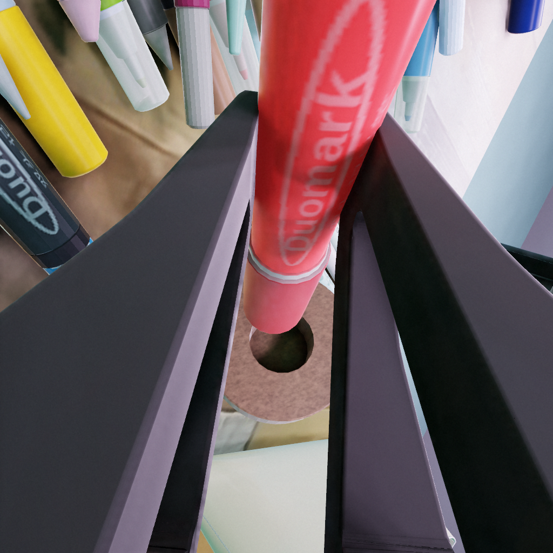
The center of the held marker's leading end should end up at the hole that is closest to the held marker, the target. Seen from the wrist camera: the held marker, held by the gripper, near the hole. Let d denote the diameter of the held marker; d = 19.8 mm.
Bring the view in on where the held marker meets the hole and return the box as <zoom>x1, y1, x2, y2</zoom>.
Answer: <zoom>160, 170, 450, 460</zoom>
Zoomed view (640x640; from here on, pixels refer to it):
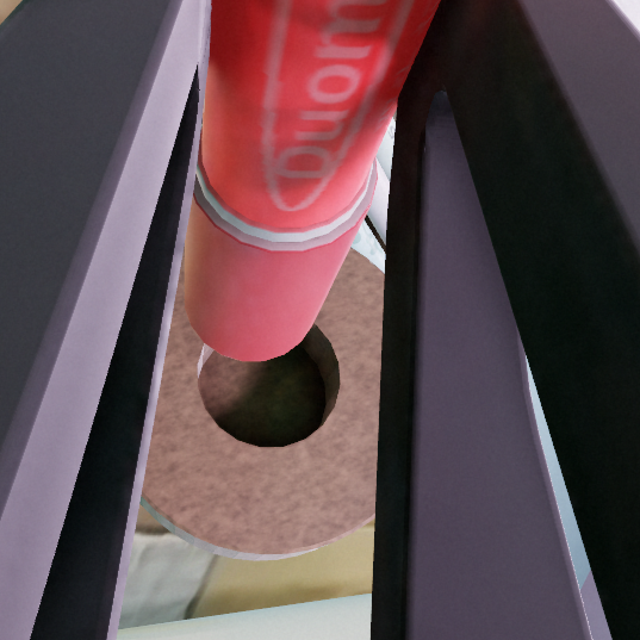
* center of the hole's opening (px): [269, 374]
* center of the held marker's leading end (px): [250, 298]
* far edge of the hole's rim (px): [288, 309]
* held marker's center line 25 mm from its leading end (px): [266, 232]
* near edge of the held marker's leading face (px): [230, 360]
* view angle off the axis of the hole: 15.2 deg
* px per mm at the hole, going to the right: 5.8
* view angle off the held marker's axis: 19.1 deg
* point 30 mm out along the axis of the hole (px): [289, 322]
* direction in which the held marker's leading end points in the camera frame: [-0.08, 0.39, 0.92]
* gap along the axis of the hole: 24 mm
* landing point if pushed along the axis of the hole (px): [240, 343]
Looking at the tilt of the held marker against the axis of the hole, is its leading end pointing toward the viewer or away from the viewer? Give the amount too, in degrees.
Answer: 0.5 deg away
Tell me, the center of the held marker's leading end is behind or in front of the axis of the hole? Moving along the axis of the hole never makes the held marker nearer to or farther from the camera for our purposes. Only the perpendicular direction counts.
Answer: behind
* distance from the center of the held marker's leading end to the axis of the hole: 7 mm
